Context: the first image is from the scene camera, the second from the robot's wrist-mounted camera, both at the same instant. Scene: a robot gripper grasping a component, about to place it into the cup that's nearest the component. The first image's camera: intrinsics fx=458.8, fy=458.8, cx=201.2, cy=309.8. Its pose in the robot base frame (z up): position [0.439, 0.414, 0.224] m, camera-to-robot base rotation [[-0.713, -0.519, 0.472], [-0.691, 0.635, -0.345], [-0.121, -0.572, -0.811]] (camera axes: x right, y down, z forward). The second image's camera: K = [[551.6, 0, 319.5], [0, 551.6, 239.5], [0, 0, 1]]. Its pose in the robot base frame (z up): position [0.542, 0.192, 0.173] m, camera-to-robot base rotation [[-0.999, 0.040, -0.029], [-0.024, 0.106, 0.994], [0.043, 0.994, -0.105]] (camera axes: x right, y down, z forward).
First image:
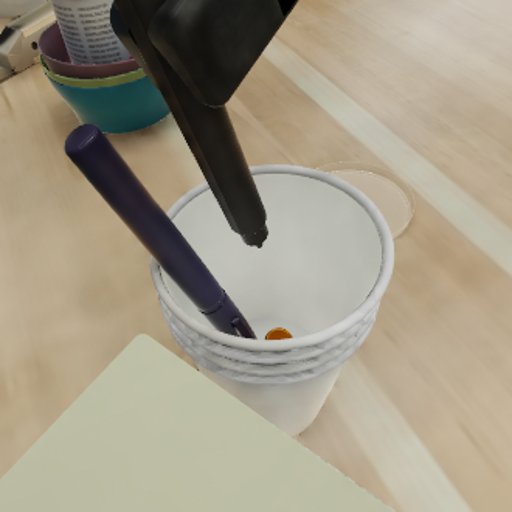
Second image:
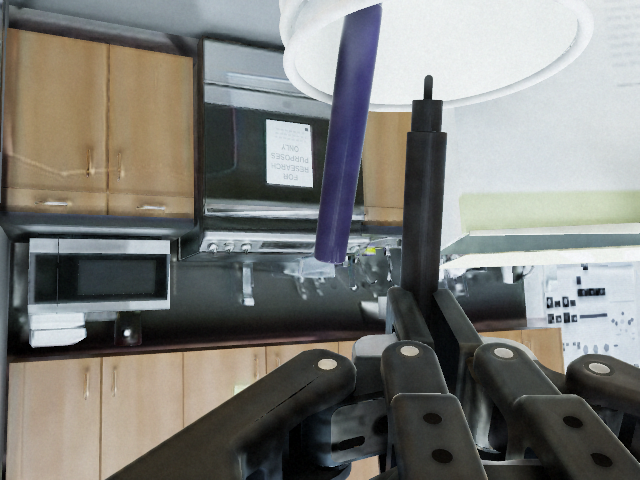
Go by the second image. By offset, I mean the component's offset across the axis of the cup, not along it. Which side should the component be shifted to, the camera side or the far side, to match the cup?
The camera side, 3.6 mm.
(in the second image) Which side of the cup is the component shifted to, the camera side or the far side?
The far side, 3.6 mm.
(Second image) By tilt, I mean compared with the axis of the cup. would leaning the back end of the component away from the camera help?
no
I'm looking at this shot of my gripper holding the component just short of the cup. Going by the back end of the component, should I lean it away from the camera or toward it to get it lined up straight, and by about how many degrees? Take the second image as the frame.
Toward the camera, 14°
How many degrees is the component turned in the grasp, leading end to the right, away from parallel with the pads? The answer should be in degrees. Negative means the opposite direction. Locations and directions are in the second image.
0
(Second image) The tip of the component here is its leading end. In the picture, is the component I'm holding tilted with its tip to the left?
No
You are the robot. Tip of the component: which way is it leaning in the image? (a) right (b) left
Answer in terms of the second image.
a
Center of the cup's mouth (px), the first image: (267, 242)
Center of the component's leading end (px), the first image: (260, 246)
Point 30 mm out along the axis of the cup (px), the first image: (267, 167)
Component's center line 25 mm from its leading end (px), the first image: (239, 198)
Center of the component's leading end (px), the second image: (428, 74)
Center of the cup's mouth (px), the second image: (431, 63)
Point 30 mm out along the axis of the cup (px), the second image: (438, 173)
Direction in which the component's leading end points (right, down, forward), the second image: [0.02, -0.99, -0.17]
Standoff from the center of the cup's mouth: 1.5 mm
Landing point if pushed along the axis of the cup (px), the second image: (428, 69)
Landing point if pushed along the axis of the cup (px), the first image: (260, 249)
